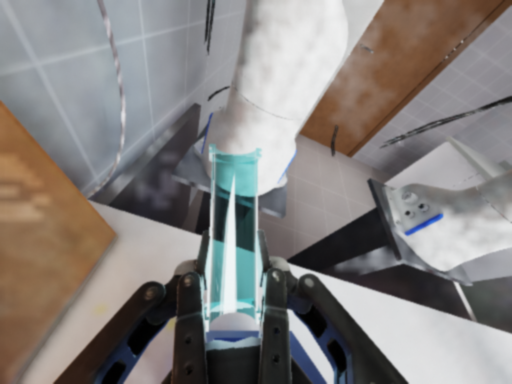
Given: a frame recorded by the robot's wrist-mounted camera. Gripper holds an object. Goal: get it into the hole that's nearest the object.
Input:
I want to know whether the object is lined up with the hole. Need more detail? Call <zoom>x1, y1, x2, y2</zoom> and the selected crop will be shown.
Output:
<zoom>110, 74, 420, 384</zoom>
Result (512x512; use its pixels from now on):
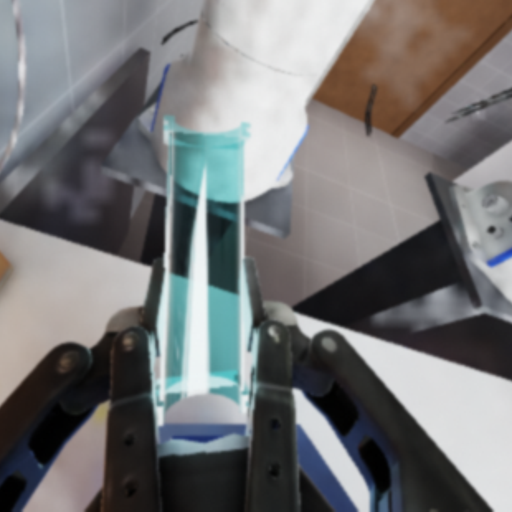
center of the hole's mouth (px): (223,458)
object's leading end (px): (200,403)
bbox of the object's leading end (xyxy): [151, 384, 251, 426]
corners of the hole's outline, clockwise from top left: (170,435), (260,435), (282,483), (174,489)
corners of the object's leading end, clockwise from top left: (155,395), (239,384), (251,412), (151,426)
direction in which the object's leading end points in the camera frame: [0.00, 0.99, -0.13]
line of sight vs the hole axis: 54°
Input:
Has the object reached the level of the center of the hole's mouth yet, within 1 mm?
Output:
no
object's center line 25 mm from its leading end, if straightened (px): (211,348)
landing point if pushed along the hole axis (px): (192,446)
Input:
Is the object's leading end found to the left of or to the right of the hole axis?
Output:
left
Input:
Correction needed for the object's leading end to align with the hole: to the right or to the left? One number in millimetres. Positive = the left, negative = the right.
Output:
-15.2
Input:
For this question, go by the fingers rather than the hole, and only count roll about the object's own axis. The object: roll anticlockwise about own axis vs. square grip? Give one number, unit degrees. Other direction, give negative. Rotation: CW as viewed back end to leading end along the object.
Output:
6
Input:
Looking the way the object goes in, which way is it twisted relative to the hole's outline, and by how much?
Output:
Clockwise, 4°
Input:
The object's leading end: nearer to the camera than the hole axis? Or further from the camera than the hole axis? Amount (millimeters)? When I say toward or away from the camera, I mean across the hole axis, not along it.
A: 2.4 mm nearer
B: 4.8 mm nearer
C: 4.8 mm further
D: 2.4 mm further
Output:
D
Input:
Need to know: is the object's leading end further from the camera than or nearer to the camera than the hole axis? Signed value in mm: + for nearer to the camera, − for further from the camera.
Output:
-2.4
